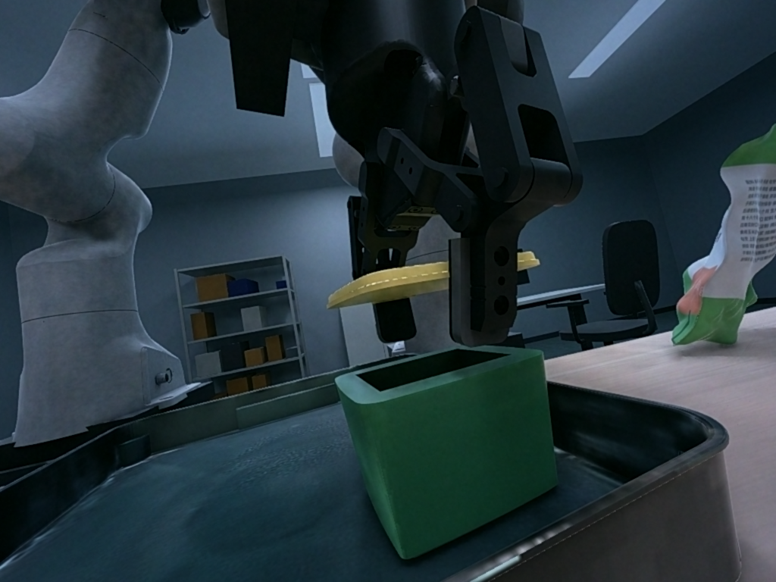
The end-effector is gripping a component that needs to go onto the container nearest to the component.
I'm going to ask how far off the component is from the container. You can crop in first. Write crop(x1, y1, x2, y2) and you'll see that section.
crop(250, 180, 610, 540)
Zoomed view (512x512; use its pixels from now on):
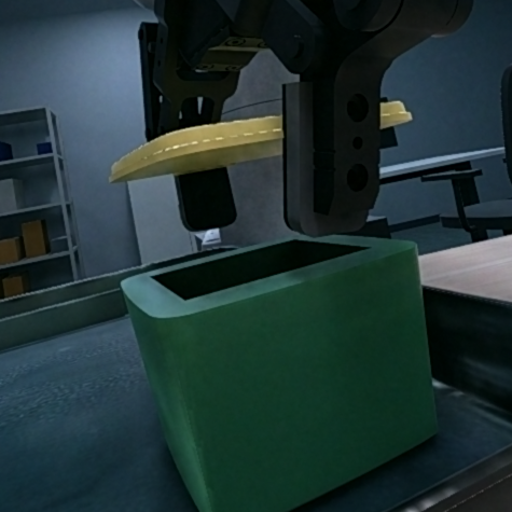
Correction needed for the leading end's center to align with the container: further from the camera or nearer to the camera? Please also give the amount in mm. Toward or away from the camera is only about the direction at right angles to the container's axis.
Nearer, 4.1 mm
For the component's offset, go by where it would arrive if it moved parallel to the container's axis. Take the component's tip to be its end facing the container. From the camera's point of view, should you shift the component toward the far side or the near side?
The near side
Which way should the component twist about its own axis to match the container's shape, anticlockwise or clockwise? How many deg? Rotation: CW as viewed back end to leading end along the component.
Clockwise, 8 degrees
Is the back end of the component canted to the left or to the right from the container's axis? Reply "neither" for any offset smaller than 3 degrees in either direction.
neither
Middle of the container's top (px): (253, 263)
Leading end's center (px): (249, 157)
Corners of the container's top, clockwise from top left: (114, 279), (307, 231), (440, 242), (146, 327)
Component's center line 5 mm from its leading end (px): (246, 143)
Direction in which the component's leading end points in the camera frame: [0.19, 0.98, -0.08]
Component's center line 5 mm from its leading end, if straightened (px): (246, 143)
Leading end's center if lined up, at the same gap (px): (233, 160)
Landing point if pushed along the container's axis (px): (269, 258)
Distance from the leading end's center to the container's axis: 6.8 mm
